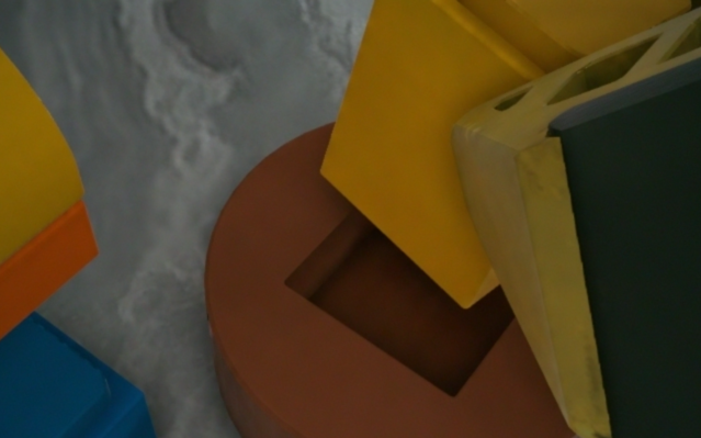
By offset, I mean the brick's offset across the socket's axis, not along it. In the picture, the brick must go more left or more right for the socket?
More left
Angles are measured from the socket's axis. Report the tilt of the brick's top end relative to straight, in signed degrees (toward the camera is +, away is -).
-7°
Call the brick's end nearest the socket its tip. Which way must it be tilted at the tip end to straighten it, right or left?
right
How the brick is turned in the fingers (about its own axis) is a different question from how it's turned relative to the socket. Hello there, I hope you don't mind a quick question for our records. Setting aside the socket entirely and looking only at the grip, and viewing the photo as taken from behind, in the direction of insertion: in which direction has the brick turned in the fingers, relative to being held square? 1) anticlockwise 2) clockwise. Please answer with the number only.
2
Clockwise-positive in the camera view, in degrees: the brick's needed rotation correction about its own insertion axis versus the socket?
-10°
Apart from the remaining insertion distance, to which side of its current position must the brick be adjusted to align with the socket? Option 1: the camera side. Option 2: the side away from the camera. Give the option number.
1
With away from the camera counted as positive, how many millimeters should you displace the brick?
-9 mm
